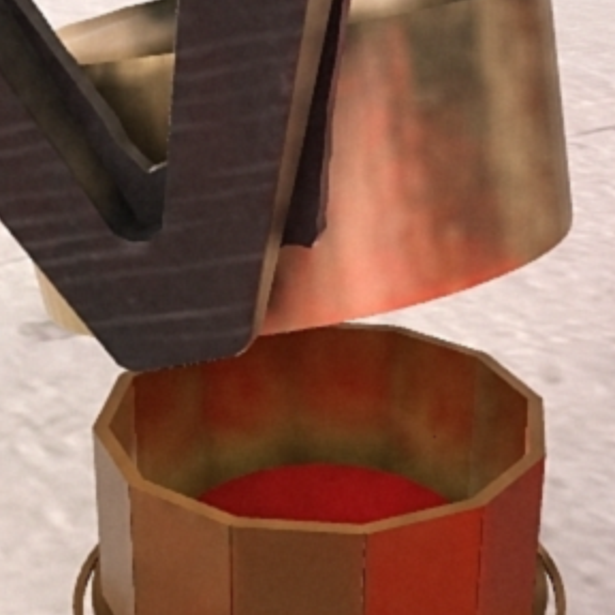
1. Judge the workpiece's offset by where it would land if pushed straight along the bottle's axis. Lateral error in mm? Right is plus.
-1.3 mm
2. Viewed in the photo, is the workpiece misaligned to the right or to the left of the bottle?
Left
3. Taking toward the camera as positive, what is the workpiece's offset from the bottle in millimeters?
-2.1 mm
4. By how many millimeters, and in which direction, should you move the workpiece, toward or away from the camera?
2.1 mm toward the camera
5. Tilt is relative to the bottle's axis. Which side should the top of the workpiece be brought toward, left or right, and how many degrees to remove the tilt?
Right, 10°
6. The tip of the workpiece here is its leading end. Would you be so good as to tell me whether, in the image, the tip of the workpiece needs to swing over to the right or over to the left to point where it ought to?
It needs to swing 10° over to the left.
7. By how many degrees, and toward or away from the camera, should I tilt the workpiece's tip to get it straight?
9 degrees, away from the camera.
